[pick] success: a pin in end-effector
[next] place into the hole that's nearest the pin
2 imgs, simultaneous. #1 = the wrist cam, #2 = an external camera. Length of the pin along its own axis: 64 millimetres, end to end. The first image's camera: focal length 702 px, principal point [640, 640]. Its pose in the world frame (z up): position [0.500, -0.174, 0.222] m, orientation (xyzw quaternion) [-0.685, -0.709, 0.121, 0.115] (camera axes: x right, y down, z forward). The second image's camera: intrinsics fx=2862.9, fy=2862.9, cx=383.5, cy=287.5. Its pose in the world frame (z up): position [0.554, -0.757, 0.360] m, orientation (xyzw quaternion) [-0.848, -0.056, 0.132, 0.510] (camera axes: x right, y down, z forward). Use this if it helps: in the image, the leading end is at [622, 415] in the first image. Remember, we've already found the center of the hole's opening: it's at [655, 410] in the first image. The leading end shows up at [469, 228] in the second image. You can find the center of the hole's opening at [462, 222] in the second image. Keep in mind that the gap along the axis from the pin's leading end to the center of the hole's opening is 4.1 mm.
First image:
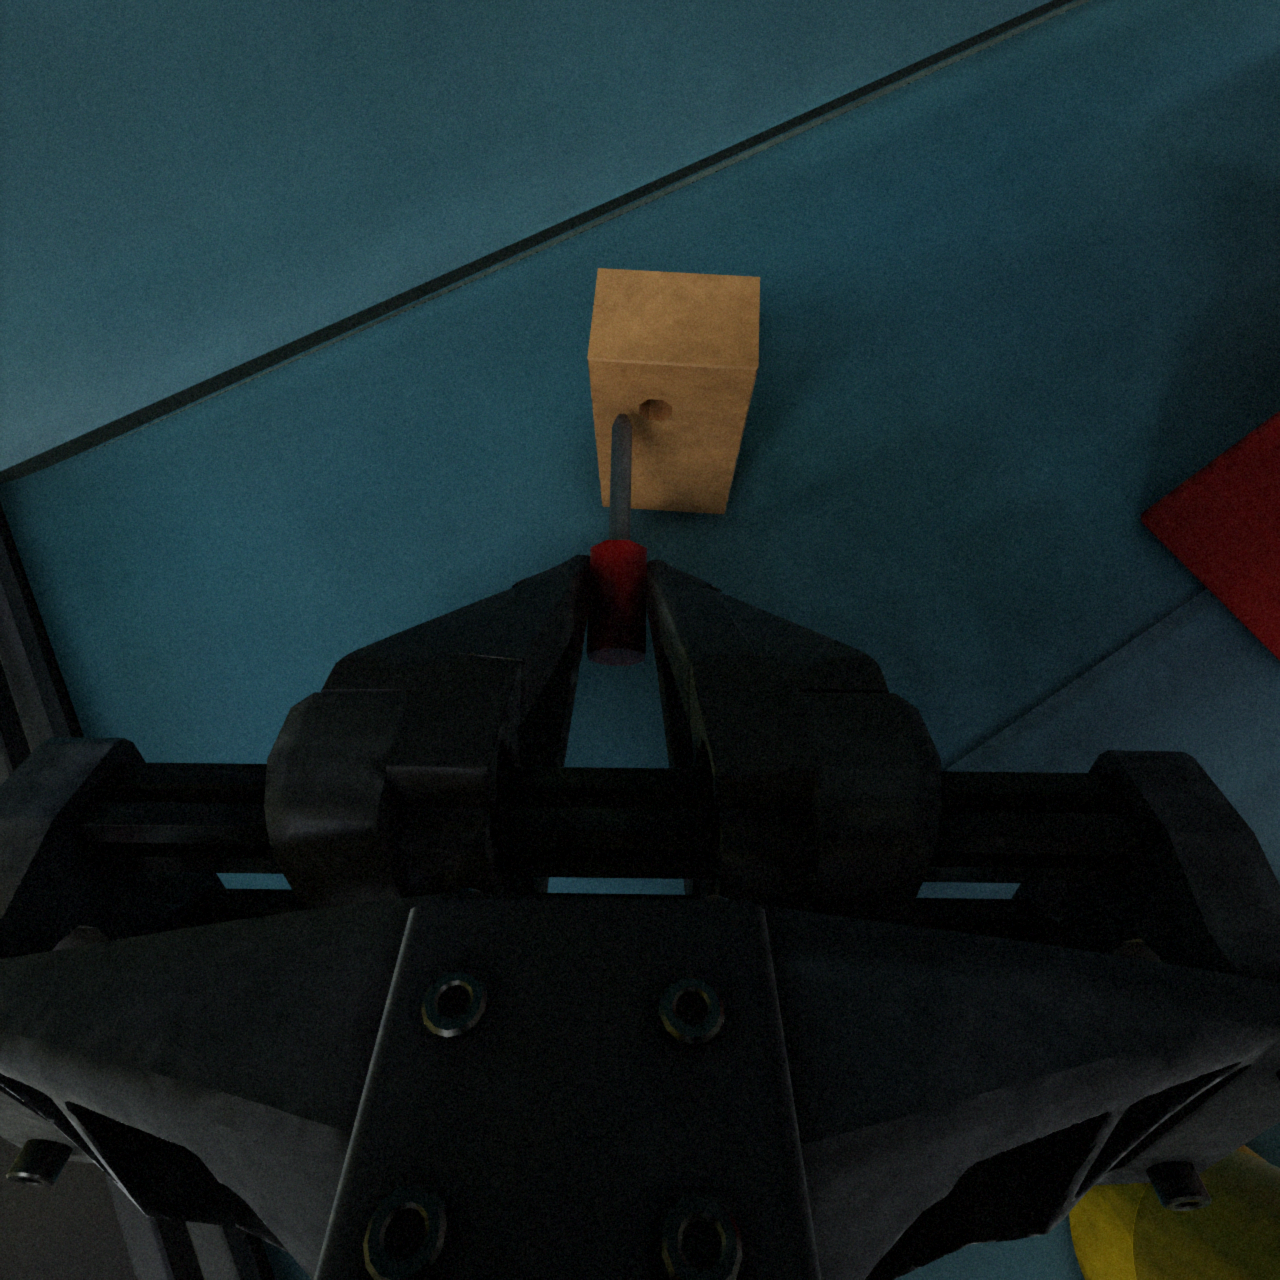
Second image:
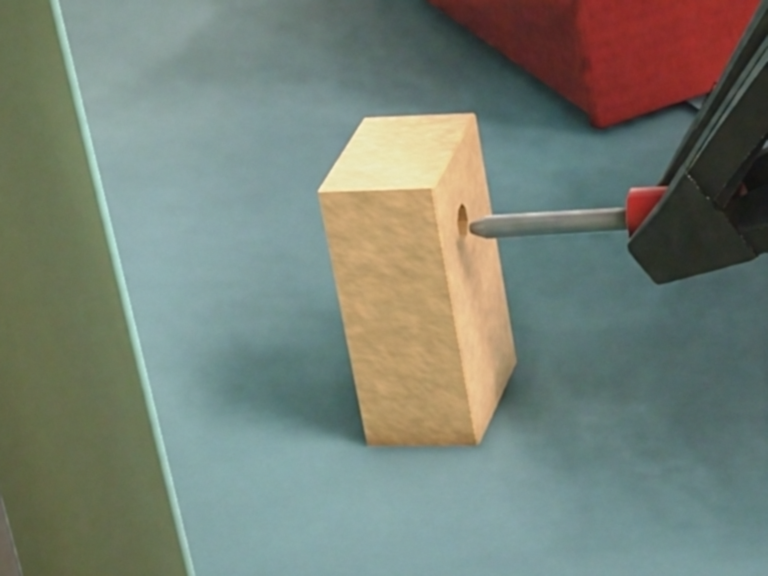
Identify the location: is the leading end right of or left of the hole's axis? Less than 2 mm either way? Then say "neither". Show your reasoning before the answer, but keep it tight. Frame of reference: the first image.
Leading end at [622, 415], hole at [655, 410]
Gap along the axis ≈ 4.1 mm
Pushed straight in, it lands at [623, 402]
Its miss has a component of 32.4 px left
Scale that way ≈ 3.91 px/mm
Offset = 32.4 / 3.91 = 8.3 mm
Answer: left

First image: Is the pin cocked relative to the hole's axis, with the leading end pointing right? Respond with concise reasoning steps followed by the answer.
Leading end at [622, 415]
50 mm back along its center line: [617, 599]
If it were straight, that would be at [605, 598]
The difference has a component of 12.7 px right
At about 4.37 px/mm, that's 12.7 / 4.37 = 2.9 mm
Its rear end leans asin(2.9 / 50) = 3° that way, so its leading end points left
Answer: no
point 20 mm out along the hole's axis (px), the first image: [650, 477]
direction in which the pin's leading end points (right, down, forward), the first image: [0.01, -0.94, 0.33]
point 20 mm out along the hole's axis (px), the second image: [545, 219]
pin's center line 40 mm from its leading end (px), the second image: [640, 218]
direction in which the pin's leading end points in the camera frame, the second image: [-0.96, 0.05, 0.26]
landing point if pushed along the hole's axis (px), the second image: [452, 228]

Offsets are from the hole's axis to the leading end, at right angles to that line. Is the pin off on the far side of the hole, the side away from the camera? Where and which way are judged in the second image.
No

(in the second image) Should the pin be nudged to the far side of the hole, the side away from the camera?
Yes

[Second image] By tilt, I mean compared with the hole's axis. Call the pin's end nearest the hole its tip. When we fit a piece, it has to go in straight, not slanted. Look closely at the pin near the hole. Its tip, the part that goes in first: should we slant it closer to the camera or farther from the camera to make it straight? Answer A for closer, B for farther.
B

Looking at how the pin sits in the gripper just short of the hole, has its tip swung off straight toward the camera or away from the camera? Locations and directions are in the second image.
Its tip has swung 3° toward the camera.

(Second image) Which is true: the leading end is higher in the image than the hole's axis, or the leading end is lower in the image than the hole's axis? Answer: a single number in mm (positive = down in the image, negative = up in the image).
1.5

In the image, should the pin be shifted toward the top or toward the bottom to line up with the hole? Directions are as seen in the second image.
Toward the top
